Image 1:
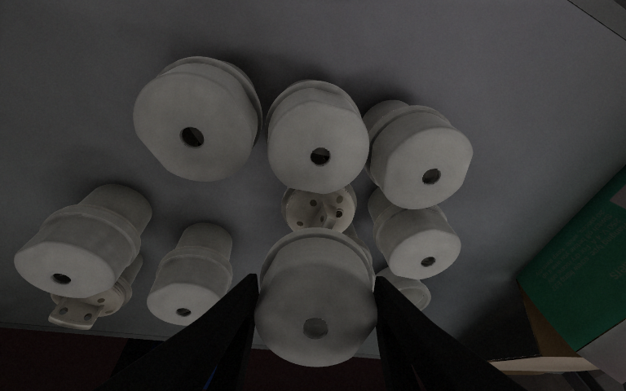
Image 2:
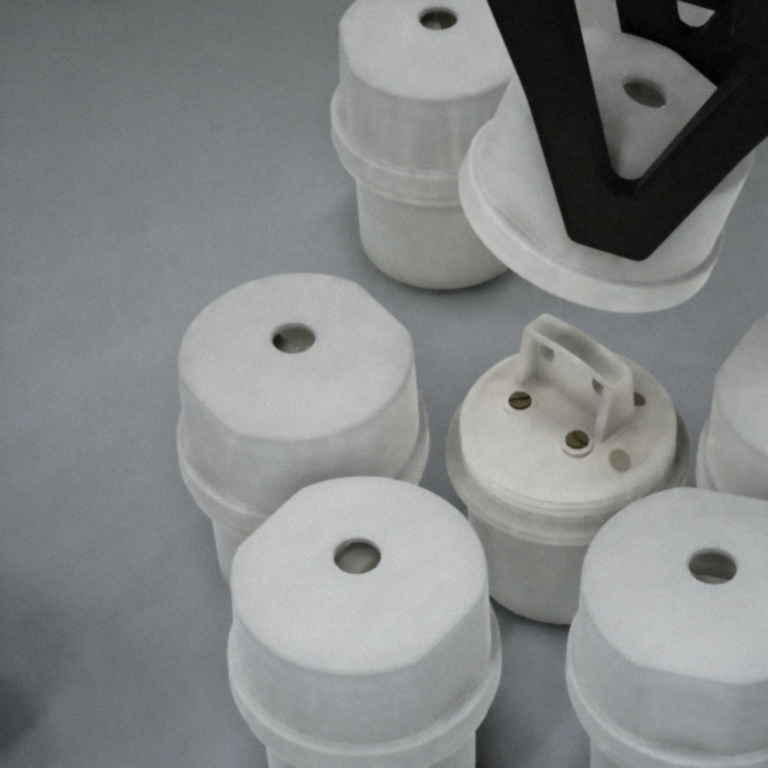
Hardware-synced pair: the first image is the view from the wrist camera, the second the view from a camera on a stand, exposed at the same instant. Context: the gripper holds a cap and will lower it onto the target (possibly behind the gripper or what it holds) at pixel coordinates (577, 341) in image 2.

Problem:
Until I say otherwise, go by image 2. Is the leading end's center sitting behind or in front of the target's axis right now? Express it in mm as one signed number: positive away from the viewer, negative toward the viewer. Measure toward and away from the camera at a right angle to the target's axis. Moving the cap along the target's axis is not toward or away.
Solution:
6
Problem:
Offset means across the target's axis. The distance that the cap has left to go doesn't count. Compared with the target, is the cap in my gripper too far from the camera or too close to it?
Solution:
It's too far from the camera.
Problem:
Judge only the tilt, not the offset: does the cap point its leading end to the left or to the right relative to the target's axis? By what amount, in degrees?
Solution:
19 degrees left
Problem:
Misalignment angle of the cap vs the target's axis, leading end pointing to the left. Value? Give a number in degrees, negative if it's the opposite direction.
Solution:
19
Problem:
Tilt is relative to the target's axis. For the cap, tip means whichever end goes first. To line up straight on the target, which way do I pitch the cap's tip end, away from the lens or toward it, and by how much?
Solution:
Away from the lens, 3°
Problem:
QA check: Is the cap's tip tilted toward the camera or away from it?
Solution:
The tip is tilted 3° toward the camera.
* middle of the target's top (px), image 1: (321, 236)
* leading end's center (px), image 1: (316, 277)
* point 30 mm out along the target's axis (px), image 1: (329, 281)
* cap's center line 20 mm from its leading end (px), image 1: (315, 306)
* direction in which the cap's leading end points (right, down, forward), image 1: [0.02, -0.28, 0.96]
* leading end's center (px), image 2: (586, 217)
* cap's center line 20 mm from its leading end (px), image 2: (624, 137)
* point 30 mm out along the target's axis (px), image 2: (580, 226)
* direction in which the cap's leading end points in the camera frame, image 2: [-0.29, 0.68, 0.67]
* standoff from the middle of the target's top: 27 mm
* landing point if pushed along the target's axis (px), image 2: (583, 320)
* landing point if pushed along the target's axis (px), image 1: (310, 237)
